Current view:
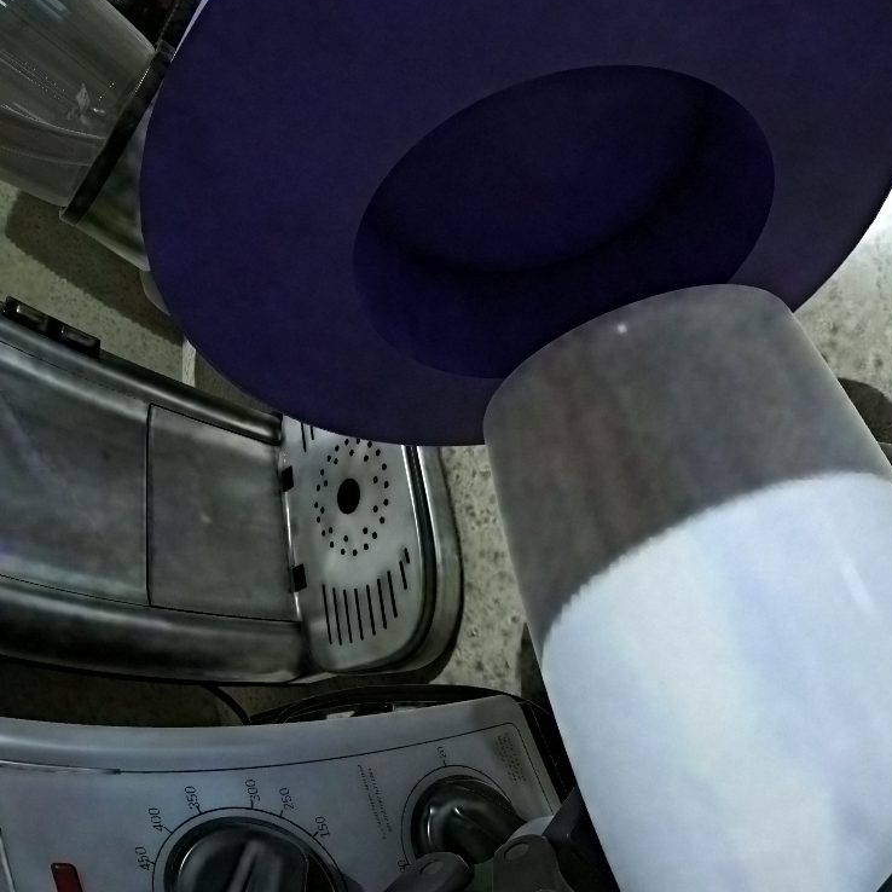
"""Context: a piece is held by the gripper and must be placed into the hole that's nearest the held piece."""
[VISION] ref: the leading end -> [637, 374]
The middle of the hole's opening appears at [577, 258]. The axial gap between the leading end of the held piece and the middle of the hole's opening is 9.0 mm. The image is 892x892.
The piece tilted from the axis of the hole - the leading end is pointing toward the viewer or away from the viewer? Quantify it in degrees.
toward, 5 deg

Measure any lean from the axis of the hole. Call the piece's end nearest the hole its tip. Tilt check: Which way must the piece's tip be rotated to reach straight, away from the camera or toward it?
The tip must be rotated 5° away from the camera.

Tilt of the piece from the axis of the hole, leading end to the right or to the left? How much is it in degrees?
0 deg

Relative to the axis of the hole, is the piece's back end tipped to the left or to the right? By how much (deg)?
0 deg

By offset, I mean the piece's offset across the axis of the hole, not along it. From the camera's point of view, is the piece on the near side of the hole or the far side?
The far side.
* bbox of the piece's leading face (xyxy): [485, 278, 777, 442]
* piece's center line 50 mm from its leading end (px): [727, 586]
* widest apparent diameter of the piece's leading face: 313 px
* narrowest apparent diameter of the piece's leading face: 120 px
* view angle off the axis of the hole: 52 deg
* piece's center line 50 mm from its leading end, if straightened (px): [726, 586]
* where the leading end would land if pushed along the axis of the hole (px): [623, 341]
